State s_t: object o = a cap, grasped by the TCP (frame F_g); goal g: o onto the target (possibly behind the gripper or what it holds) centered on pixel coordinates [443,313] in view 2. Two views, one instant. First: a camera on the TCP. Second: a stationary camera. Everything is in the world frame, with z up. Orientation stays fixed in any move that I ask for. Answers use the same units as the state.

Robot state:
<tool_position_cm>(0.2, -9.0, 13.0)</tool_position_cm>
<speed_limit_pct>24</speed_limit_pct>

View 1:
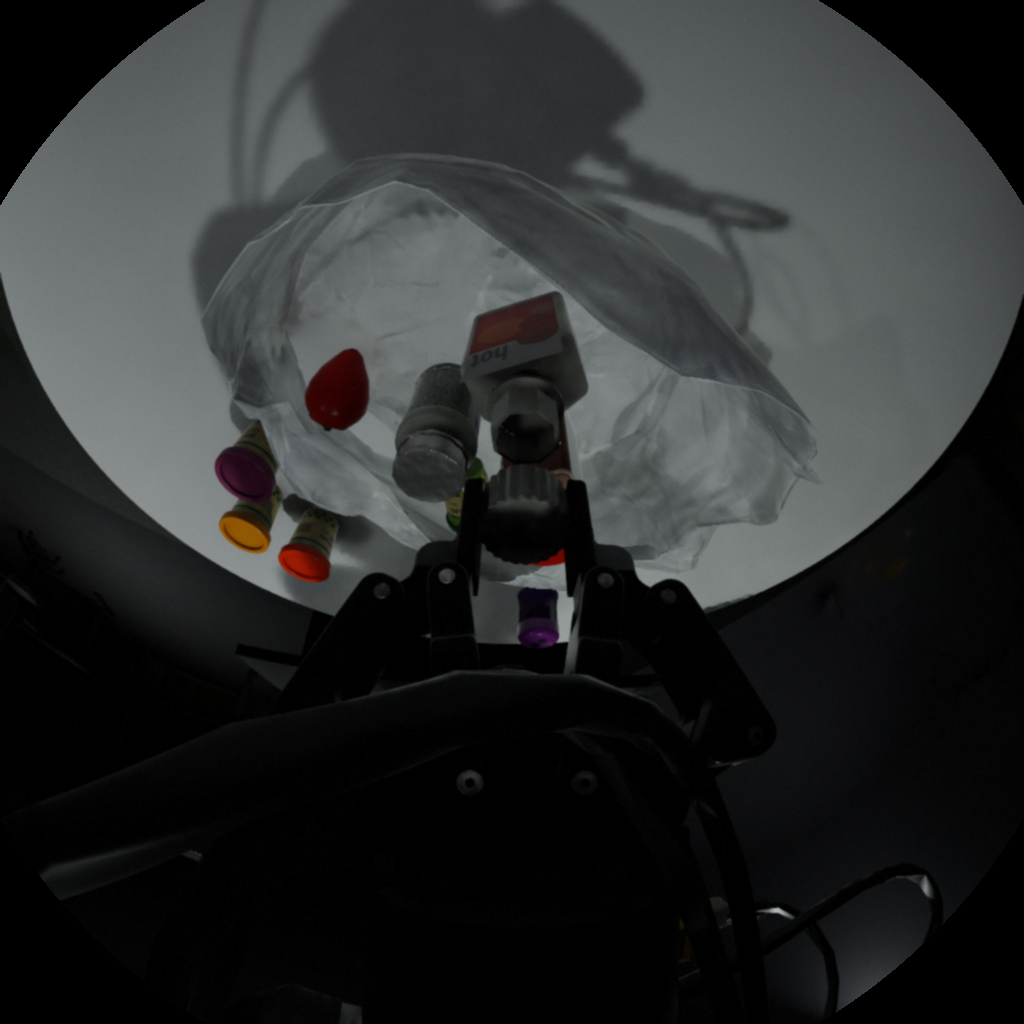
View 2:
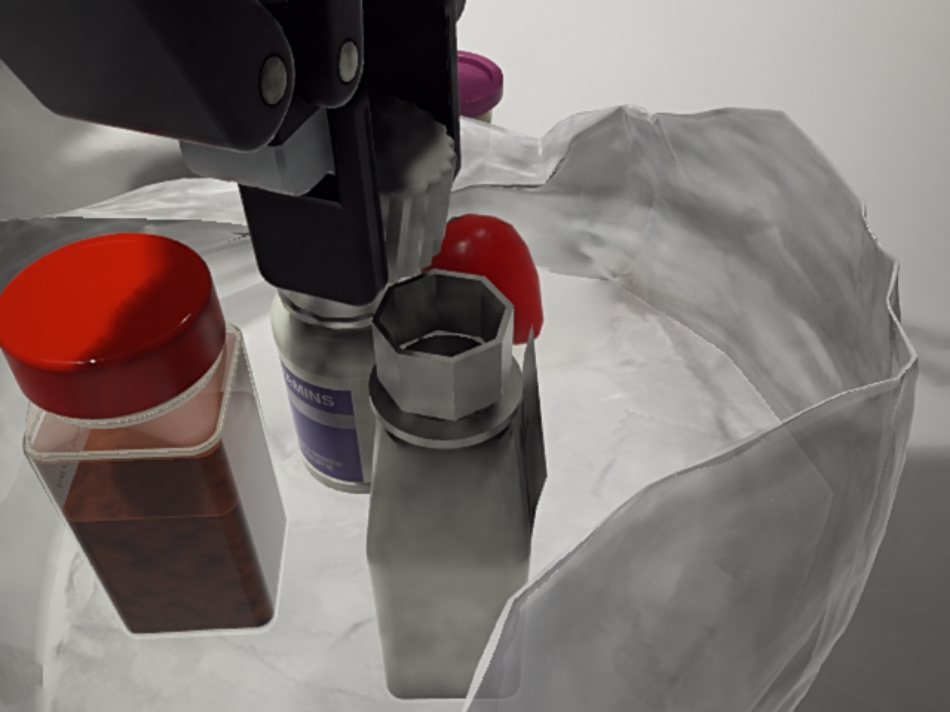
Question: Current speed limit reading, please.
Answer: 24%
